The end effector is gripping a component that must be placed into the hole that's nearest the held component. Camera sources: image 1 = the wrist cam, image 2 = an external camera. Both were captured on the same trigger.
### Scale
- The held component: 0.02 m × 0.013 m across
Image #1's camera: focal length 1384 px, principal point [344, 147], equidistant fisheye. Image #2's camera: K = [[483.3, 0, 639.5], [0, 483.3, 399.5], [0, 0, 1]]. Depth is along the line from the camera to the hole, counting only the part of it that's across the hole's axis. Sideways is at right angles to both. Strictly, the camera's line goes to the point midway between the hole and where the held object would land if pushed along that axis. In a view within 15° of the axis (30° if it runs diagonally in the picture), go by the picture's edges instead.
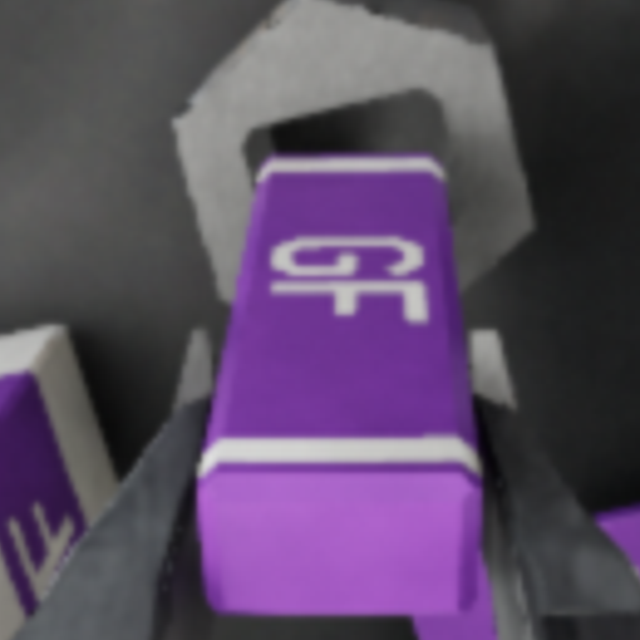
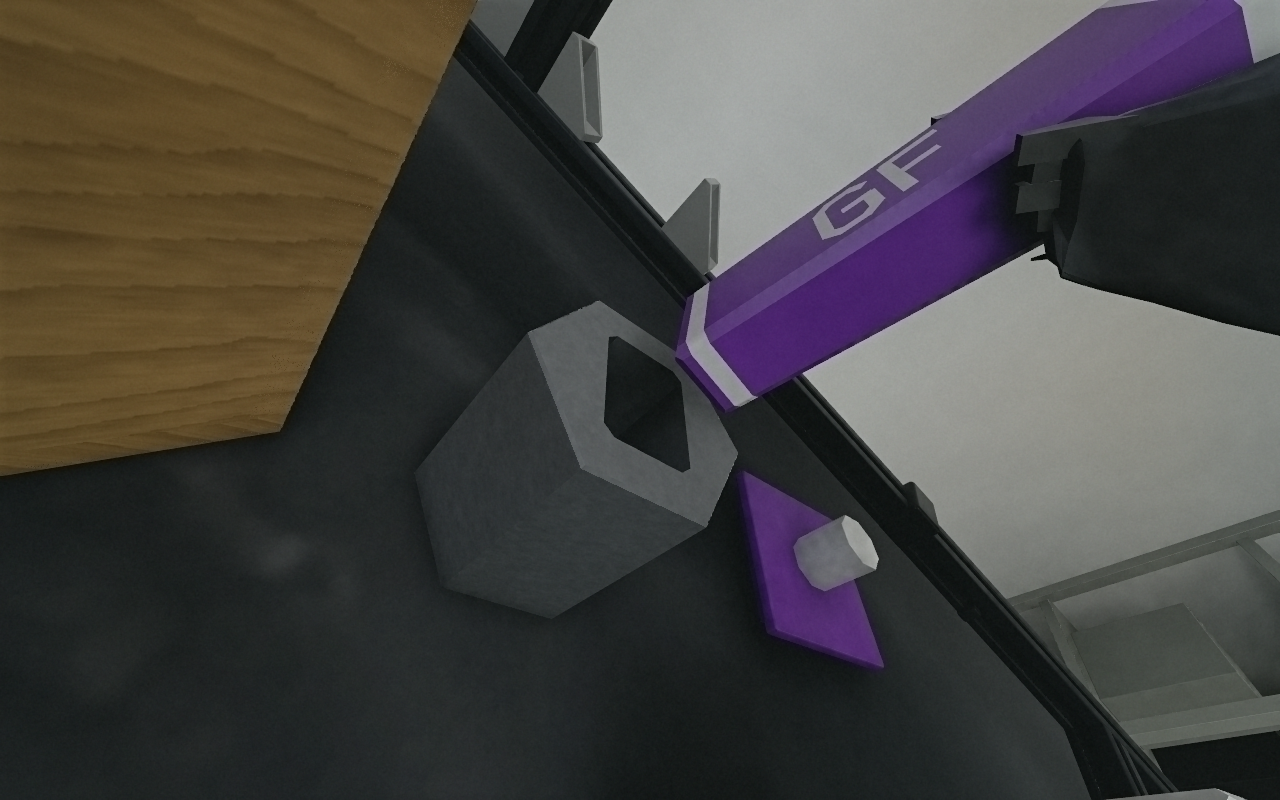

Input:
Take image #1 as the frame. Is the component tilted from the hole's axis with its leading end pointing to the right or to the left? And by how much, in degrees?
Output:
0.6 degrees left
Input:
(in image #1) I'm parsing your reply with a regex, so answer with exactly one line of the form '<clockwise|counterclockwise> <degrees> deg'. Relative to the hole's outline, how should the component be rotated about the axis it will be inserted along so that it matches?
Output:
counterclockwise 13.4 deg
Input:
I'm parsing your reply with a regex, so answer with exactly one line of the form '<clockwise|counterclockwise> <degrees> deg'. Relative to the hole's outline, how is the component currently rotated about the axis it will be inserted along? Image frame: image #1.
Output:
clockwise 13.4 deg
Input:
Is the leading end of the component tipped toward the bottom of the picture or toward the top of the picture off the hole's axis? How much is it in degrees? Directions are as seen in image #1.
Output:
9.2 degrees up
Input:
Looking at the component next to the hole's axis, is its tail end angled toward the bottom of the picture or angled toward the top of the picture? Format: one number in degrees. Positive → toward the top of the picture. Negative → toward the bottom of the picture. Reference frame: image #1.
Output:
-9.2
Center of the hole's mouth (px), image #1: [354, 177]
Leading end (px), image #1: [352, 204]
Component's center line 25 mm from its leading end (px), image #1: [348, 307]
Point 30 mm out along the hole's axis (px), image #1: [347, 244]
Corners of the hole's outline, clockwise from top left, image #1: [237, 131], [436, 83], [469, 221], [274, 267]
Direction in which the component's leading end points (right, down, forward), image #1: [0.02, -0.36, 0.93]
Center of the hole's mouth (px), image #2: [647, 399]
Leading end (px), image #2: [700, 355]
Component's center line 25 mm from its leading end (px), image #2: [852, 260]
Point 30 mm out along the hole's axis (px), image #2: [788, 277]
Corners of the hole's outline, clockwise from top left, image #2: [609, 330], [680, 376], [691, 477], [603, 431]
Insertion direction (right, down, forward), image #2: [-0.64, 0.56, 0.53]
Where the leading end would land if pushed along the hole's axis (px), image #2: [649, 400]
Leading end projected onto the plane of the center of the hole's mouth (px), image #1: [354, 179]
